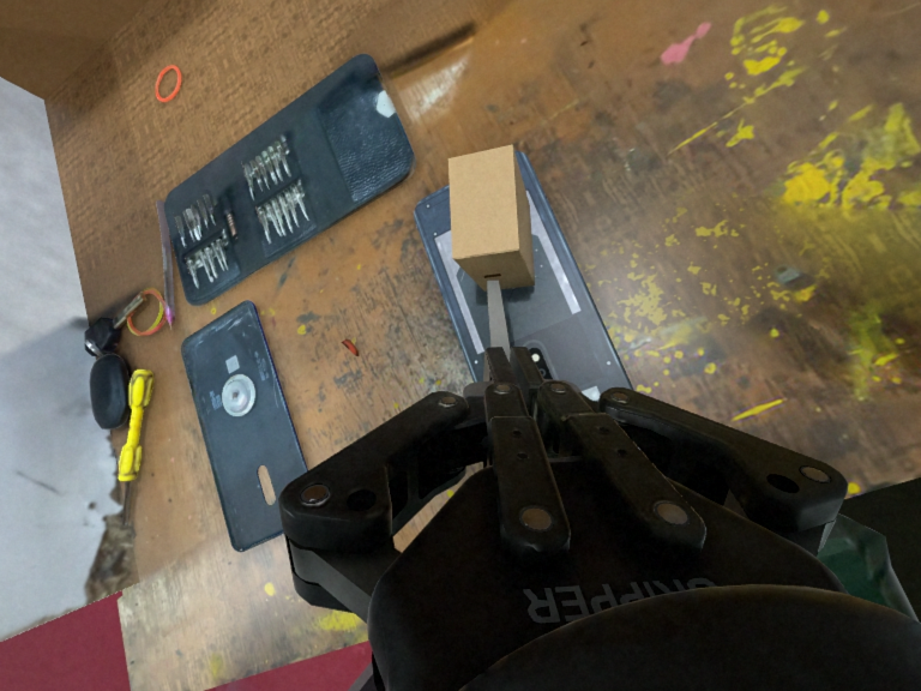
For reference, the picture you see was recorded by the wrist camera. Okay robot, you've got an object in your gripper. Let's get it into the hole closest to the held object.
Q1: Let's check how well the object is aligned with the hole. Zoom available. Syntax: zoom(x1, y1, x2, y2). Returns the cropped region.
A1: zoom(430, 240, 550, 360)
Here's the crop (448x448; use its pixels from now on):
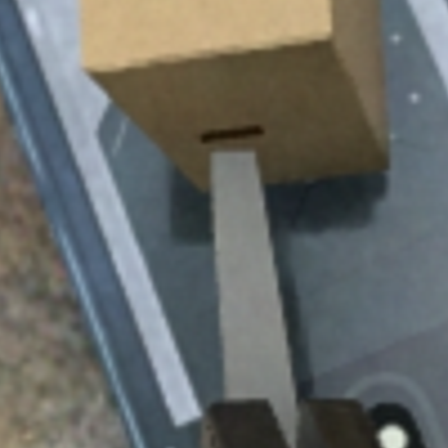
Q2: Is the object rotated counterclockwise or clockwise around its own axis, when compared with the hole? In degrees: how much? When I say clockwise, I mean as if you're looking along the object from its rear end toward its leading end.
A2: Hard to tell from this view: somewhere between 43.0 degrees clockwise and 5.0 degrees clockwise. I'd look again from closer, or from another side.
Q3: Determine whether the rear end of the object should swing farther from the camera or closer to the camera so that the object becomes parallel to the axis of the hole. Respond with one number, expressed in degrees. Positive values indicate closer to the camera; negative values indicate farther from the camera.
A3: -22.9
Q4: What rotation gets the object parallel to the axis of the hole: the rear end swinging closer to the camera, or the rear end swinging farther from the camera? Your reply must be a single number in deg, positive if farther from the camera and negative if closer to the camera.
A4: 22.9
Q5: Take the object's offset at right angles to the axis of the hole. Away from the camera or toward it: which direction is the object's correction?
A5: Away from the camera.
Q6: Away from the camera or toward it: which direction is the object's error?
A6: Toward the camera.
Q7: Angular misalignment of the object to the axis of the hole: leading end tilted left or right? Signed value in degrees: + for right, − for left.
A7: -2.9
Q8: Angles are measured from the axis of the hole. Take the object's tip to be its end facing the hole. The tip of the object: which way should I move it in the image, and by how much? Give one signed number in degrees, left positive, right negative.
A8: -2.9°
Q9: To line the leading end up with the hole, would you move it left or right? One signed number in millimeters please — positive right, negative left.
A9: -0.3
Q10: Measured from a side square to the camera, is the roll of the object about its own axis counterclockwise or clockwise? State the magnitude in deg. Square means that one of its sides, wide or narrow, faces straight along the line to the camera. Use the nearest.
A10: Unclear from this view: somewhere between 26.0 degrees clockwise and 13.0 degrees counterclockwise. I'd look again from closer, or from another side.
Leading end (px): (232, 155)
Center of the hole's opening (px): (229, 134)
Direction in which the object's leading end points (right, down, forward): [-0.05, -0.86, 0.50]
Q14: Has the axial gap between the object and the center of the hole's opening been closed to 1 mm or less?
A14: No
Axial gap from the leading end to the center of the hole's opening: 4.9 mm
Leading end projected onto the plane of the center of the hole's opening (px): (230, 120)
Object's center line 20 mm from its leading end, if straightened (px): (240, 301)
